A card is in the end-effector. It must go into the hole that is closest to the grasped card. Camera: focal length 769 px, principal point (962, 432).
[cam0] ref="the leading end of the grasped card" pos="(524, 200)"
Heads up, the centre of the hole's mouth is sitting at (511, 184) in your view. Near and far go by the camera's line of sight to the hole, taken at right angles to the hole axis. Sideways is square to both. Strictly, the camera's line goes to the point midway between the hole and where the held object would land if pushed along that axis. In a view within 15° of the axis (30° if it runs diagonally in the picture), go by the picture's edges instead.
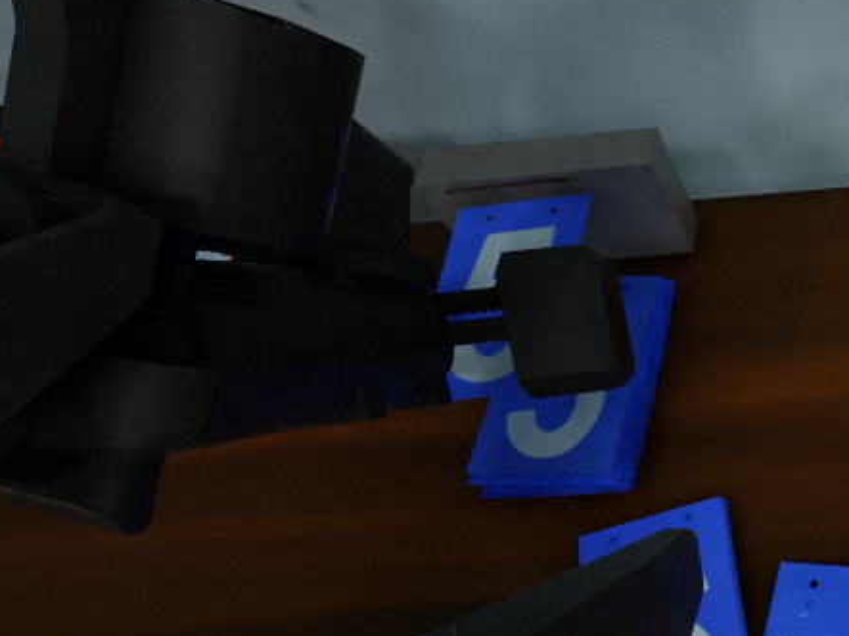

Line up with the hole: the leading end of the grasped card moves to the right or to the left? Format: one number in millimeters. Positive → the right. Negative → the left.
-8.7

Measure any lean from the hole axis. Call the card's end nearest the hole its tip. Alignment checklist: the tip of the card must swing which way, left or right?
right

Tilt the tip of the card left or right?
Right

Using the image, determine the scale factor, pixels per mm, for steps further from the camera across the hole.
1.2

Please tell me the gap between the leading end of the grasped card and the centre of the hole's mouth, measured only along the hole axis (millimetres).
11.7 mm

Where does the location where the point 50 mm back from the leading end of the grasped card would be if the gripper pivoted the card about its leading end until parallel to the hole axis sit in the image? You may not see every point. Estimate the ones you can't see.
(506, 262)

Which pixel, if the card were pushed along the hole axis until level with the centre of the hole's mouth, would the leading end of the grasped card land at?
(528, 186)
